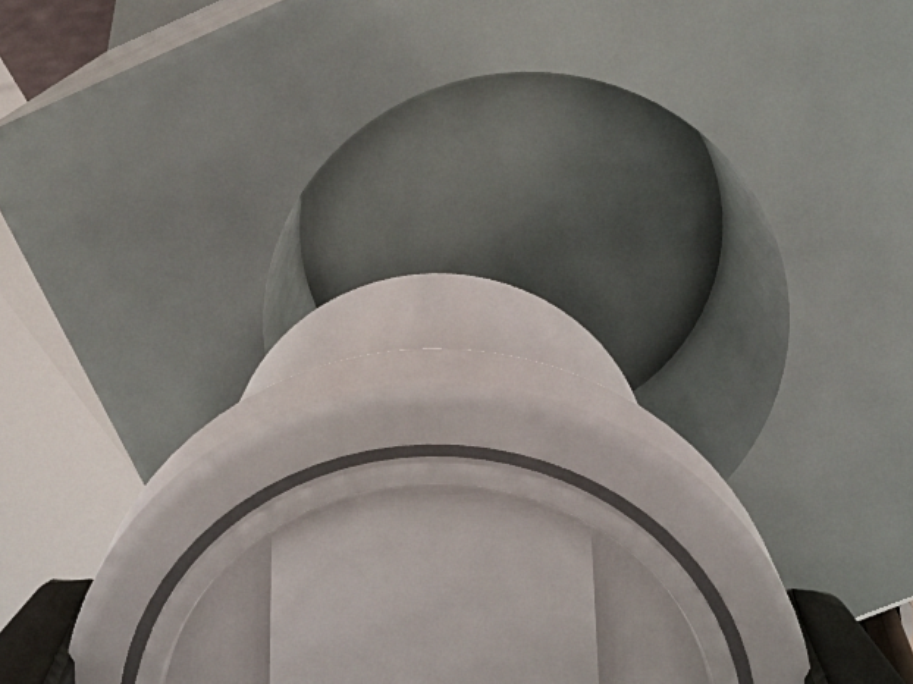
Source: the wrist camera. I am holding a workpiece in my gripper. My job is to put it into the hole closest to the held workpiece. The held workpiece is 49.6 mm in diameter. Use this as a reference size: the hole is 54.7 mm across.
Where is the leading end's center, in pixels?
[438, 472]

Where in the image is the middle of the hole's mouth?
[525, 330]

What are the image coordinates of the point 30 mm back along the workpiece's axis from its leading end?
[437, 665]

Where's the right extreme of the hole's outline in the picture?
[789, 316]

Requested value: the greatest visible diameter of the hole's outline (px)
527 px

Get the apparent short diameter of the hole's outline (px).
494 px

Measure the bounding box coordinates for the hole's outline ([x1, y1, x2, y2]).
[264, 73, 789, 568]

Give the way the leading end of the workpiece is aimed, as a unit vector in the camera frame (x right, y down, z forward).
[0.01, -0.21, 0.98]

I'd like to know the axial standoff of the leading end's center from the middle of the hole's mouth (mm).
16.9 mm

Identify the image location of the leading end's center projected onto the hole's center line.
[535, 396]

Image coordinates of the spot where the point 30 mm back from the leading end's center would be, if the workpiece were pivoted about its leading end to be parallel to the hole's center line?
[434, 666]

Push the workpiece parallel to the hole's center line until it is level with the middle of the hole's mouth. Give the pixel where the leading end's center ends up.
[439, 398]

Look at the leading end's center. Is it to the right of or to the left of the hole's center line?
Left

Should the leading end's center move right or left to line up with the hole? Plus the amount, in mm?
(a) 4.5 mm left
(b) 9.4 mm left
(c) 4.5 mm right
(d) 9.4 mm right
d

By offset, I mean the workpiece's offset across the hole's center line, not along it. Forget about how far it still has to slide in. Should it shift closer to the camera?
Yes

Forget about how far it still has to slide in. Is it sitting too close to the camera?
No
